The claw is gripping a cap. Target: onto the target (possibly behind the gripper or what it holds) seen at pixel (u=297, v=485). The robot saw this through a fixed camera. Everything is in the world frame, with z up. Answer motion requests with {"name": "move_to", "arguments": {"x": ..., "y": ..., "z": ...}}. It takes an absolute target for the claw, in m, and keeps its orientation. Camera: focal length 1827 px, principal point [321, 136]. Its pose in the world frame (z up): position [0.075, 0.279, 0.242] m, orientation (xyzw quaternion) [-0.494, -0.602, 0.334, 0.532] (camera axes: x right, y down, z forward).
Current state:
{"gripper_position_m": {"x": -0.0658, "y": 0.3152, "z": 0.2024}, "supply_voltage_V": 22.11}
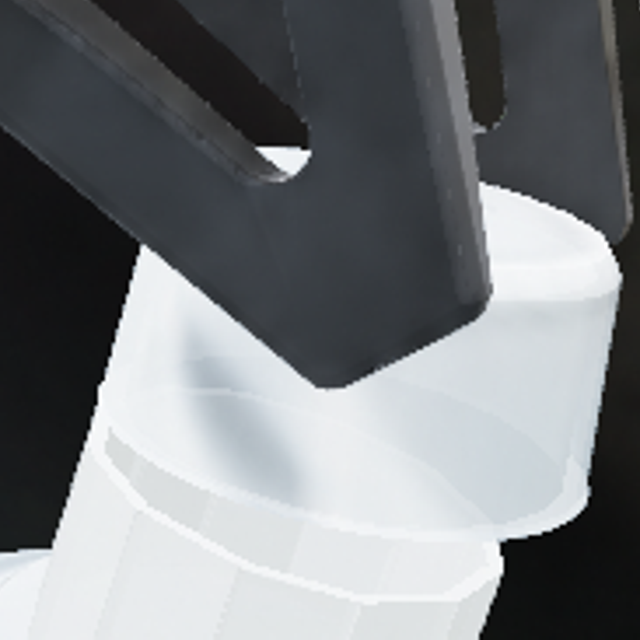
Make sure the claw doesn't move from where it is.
{"name": "move_to", "arguments": {"x": -0.0658, "y": 0.3152, "z": 0.2024}}
